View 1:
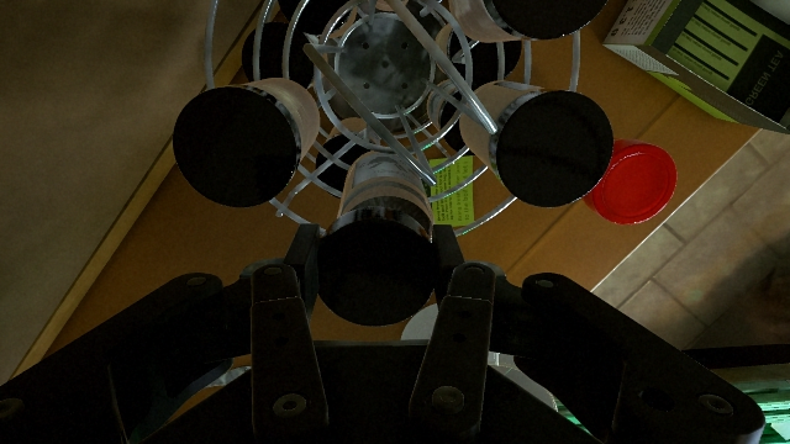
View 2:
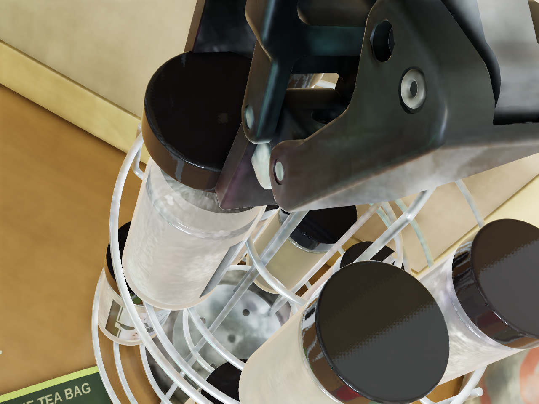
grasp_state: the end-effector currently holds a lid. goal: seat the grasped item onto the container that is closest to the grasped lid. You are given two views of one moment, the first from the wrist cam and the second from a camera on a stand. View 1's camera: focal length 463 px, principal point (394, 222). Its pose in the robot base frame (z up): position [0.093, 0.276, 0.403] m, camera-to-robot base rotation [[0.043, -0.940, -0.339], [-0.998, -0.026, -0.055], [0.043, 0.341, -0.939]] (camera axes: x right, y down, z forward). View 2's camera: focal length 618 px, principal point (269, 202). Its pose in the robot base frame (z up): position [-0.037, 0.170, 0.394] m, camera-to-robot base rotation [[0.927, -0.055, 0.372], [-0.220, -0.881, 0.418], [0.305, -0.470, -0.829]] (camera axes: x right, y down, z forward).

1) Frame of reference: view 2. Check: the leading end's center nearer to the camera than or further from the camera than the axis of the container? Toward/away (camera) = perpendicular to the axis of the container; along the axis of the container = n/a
Further
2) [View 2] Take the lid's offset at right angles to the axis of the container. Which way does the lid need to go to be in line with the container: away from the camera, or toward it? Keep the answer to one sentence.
It needs to go toward the camera.
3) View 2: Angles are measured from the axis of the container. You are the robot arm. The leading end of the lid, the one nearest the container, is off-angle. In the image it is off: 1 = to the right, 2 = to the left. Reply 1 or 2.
1
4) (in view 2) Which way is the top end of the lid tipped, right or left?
It's tipped left.
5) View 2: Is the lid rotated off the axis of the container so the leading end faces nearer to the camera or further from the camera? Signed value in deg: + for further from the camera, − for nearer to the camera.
1.5
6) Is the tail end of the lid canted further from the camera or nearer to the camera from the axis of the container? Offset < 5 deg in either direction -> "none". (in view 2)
none
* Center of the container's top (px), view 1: (385, 230)
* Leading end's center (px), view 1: (375, 260)
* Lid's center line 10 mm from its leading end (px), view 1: (375, 273)
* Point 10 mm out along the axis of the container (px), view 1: (386, 239)
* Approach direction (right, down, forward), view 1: [-0.04, -0.34, 0.94]
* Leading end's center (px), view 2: (215, 130)
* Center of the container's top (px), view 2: (209, 180)
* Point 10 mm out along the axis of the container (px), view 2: (216, 165)
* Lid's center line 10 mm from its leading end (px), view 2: (220, 111)
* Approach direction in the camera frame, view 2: [-0.30, 0.47, 0.83]
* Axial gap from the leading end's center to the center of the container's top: 24 mm
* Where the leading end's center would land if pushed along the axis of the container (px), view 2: (198, 169)
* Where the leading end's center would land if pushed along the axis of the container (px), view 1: (375, 237)
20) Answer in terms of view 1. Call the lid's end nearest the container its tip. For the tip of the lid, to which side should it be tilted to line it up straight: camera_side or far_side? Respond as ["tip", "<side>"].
["tip", "far_side"]
